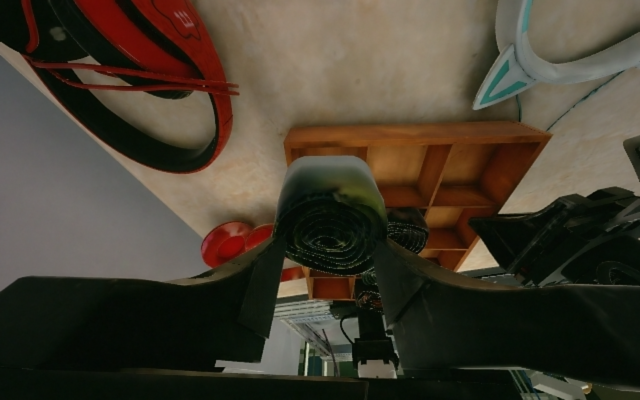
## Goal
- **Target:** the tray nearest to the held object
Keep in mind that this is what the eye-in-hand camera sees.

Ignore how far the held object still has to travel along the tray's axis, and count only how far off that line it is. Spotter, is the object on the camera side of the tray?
Yes
